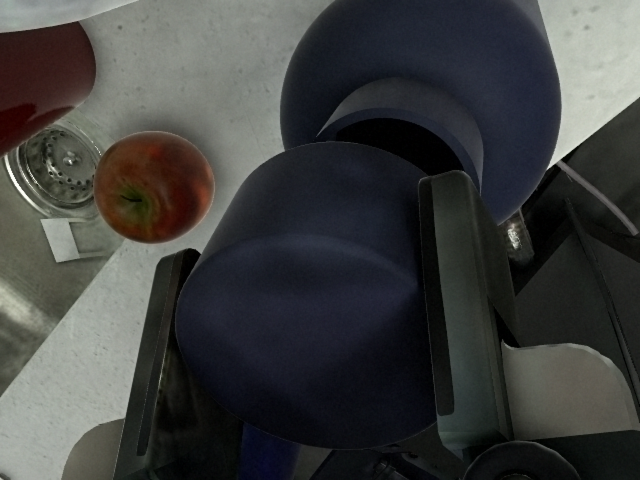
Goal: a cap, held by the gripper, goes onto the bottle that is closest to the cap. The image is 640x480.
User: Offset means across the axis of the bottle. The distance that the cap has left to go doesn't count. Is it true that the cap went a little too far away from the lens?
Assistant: Yes
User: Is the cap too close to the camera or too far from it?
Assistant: Too far
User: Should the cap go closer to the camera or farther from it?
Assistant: Closer
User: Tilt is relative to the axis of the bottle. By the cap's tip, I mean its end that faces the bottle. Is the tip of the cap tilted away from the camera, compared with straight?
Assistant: No
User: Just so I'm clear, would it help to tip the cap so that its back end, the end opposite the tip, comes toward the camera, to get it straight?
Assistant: Yes
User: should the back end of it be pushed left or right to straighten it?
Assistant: left
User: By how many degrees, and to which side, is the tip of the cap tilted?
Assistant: 5.0° to the left
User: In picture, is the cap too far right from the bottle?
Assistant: No
